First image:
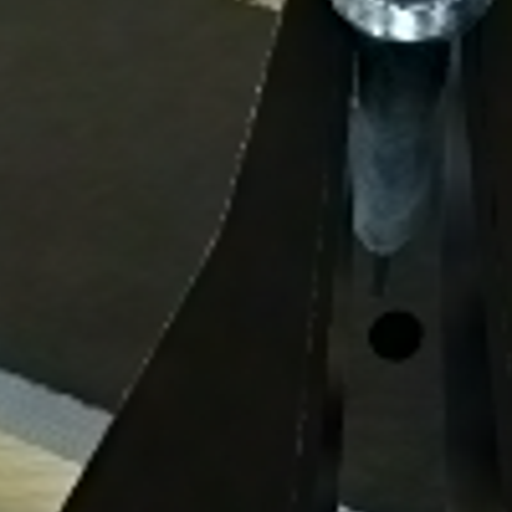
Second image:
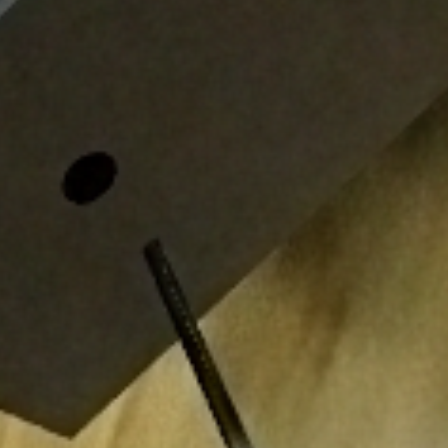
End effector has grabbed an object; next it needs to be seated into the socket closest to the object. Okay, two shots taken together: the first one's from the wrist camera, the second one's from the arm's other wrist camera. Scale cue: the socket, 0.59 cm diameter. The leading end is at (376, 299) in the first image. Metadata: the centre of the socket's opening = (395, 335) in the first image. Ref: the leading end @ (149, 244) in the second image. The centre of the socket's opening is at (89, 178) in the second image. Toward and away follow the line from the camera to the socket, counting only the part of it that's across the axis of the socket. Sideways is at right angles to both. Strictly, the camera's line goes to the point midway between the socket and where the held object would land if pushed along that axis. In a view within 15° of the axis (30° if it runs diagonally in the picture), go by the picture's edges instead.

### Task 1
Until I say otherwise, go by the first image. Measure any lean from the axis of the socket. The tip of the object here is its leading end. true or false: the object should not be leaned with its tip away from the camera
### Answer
true
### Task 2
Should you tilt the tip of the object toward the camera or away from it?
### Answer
toward
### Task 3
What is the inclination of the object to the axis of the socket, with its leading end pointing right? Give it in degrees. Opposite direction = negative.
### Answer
-6.5
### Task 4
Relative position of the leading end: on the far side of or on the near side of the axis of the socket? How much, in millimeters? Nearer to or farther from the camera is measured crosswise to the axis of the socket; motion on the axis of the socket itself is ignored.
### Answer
near side, 0.1 mm
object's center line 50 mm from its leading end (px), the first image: (392, 149)
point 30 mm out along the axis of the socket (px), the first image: (351, 223)
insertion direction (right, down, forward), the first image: [0.21, 0.37, 0.91]
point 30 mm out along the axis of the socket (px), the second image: (272, 393)
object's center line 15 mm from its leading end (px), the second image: (208, 378)
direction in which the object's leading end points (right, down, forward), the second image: [-0.36, -0.76, 0.55]
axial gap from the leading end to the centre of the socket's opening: 11.2 mm
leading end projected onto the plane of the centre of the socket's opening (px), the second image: (90, 174)
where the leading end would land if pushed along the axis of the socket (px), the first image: (392, 337)
